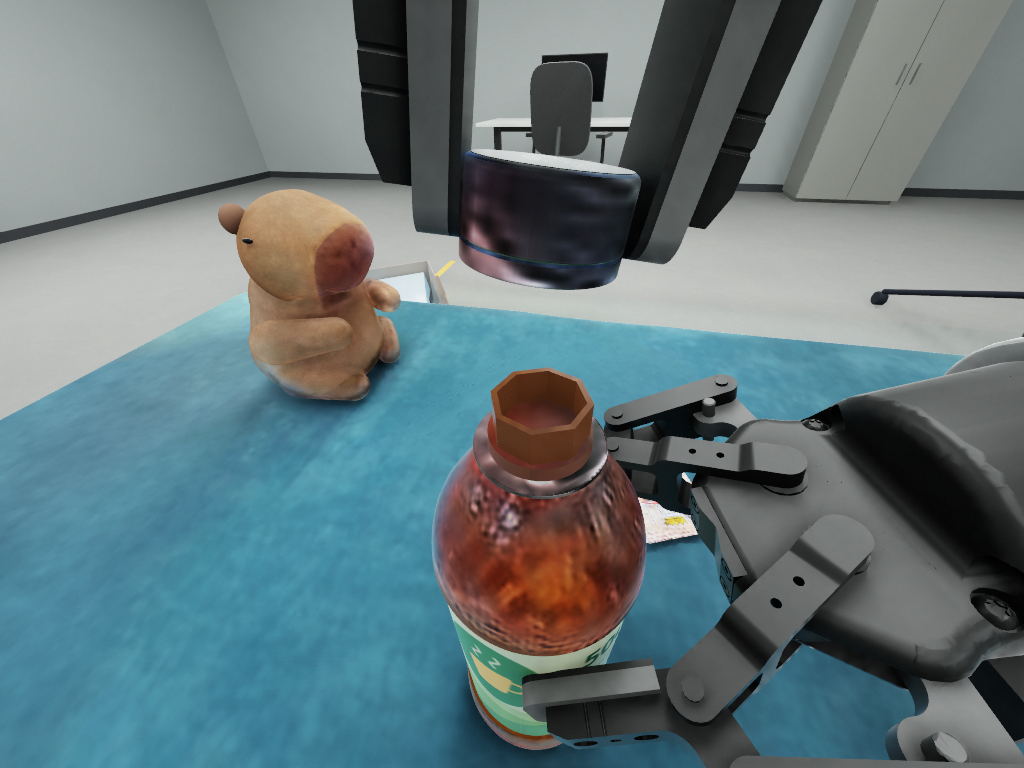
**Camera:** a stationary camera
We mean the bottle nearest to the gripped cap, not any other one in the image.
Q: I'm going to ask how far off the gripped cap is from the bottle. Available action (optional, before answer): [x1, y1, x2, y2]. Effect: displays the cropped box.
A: [300, 90, 760, 550]
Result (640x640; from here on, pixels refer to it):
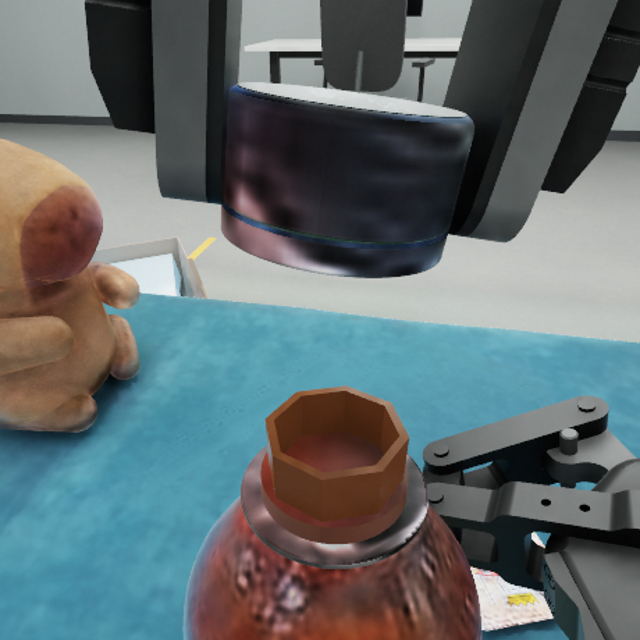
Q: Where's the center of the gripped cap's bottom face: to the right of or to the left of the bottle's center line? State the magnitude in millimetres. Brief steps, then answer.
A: Bottom at (331, 237), bottle at (334, 427)
Gap along the axis ≈ 29.6 mm
Pushed straight on, it lands at (326, 414)
Its miss has a component of 8.8 px to the left
Scale that way ≈ 6.14 px/mm
Offset = 8.8 / 6.14 = 1.4 mm
Final answer: 1.4 mm left
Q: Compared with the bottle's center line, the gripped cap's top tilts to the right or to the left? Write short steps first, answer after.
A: Bottom at (331, 237)
10 mm back along its center line: (343, 153)
If it were straight, that would be at (333, 153)
The difference has a component of 10.2 px to the right
At about 8.45 px/mm, that's 10.2 / 8.45 = 1.2 mm
Its top leans asin(1.2 / 10) = 7° that way, so its bottom points to the left
Final answer: right
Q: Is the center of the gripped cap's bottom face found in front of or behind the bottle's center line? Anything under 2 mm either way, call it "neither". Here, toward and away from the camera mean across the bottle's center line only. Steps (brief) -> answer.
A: Bottom at (331, 237), bottle at (334, 427)
Gap along the axis ≈ 29.6 mm
Pushed straight on, it lands at (326, 414)
Its miss has a component of 12.3 px away from the viewer
Scale that way ≈ 3.9 px/mm
Offset = 12.3 / 3.9 = 3.2 mm
Final answer: behind
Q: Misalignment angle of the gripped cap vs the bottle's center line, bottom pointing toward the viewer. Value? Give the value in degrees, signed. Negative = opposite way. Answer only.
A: 4
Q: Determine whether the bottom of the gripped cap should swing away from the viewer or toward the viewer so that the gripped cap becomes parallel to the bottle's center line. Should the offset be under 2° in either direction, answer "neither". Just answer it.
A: away
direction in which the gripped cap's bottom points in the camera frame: [-0.11, 0.81, 0.57]
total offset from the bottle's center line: 3.5 mm
